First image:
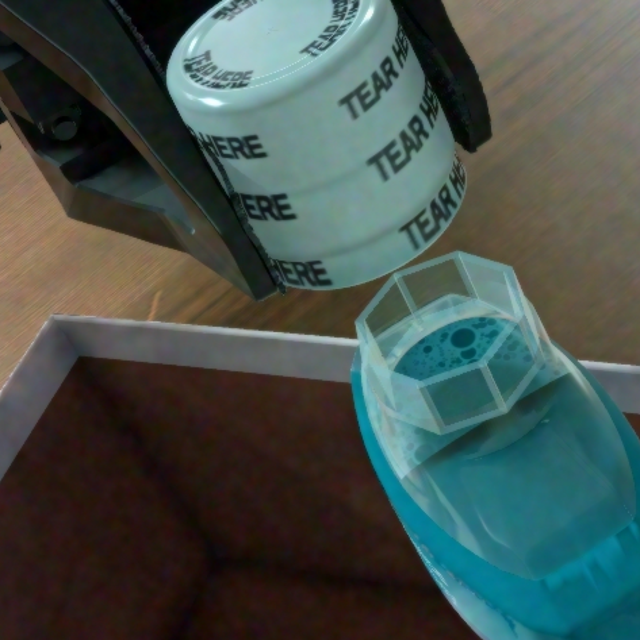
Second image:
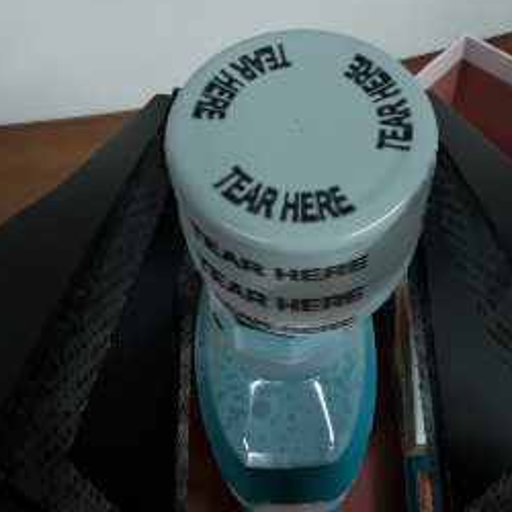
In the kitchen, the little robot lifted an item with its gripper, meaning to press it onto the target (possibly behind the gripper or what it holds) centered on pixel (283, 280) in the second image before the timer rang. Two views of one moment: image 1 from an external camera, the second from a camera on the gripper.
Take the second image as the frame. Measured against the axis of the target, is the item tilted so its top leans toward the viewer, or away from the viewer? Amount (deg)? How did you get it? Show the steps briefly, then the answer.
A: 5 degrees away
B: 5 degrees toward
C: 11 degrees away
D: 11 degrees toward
If it were straight, the item would be seen about 29° from end-on
It's seen about 24° from end-on
Its top leans 29 - 24 = 5° toward the viewer, so its bottom points away from the viewer
Final answer: B
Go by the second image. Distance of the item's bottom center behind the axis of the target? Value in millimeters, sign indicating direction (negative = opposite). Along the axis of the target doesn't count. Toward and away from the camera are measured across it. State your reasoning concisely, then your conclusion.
The second image: bottom at [302, 239], target at [283, 280]
The first image: bottom at [362, 217], target at [437, 317]
Let g be the gap along the axis, d the offset away from the second image's camera, and s the offset to the right in the second image
s ≈ 3.2 mm
In the second image it looks 6.2 mm out along the axis: 0.44 g + 0.9 d - 0.03 s = 6.2
In the first image it looks 17.2 mm out along the axis: 0.72 g - 0.69 d - 0.08 s = 17.2
Solving: g = 21.1 mm, d = -3.3 mm
Final answer: -3.3
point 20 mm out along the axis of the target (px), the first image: [393, 223]
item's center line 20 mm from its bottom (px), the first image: [307, 105]
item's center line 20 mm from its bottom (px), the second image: [302, 178]
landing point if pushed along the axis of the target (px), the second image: [301, 295]
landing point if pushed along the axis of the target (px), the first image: [410, 315]
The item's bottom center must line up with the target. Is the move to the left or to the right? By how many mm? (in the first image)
3.5 mm right
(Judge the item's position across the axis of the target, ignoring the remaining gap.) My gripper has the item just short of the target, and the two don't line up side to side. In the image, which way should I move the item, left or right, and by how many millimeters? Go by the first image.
Right, 3.5 mm
